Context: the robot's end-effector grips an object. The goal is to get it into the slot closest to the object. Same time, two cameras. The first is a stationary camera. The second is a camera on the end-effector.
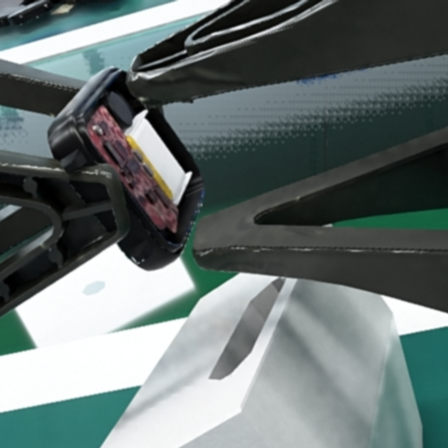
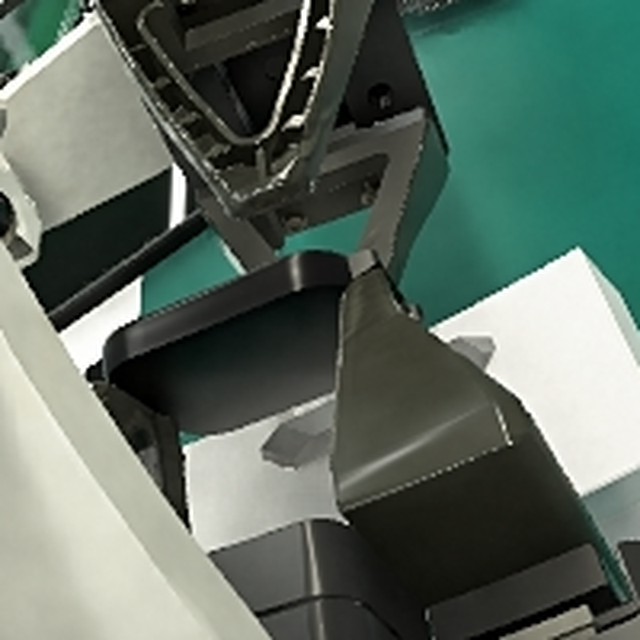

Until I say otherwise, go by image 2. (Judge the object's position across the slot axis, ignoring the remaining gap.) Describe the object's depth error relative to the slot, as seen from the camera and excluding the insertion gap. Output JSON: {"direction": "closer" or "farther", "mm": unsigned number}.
{"direction": "farther", "mm": 0.9}
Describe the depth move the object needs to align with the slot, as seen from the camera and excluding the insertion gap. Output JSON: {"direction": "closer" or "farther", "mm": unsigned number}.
{"direction": "closer", "mm": 0.9}
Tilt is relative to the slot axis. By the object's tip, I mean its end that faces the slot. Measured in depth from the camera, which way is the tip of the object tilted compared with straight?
Away from the camera
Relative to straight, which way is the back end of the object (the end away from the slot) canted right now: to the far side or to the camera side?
Camera side
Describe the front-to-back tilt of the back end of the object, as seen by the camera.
Leaning toward the camera
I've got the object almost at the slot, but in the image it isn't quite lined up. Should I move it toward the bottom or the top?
top
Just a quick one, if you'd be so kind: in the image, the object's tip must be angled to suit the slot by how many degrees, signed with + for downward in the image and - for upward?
-8°
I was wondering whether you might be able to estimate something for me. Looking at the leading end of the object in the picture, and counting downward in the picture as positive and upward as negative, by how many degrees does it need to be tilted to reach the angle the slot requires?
-8°
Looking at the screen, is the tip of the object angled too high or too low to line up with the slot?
Too low
